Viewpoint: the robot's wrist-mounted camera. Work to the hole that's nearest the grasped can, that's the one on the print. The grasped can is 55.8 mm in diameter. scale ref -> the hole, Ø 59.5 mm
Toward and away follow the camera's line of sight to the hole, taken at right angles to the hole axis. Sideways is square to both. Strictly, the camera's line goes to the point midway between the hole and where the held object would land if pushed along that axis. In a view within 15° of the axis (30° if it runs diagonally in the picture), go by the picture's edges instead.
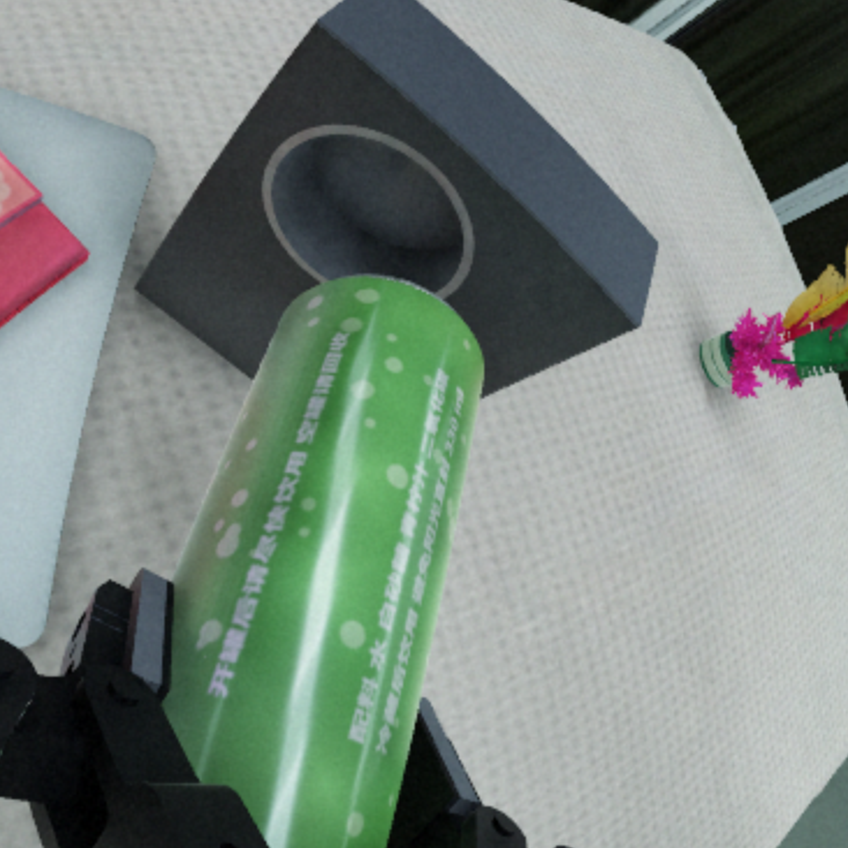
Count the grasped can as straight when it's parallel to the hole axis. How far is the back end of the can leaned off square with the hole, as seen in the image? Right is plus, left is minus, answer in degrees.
8°
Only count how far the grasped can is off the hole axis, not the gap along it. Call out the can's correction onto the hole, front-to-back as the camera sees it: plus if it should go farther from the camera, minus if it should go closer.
-6.8 mm
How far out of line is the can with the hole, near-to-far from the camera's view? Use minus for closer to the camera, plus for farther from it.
+6.8 mm
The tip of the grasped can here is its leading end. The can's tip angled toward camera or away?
away
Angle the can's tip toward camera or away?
toward
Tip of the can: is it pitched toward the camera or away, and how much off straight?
Away, 7°
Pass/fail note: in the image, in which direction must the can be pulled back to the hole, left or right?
Left
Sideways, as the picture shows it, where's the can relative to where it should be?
Too far right
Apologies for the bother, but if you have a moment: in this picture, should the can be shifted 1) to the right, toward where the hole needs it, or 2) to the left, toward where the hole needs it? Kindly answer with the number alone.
2
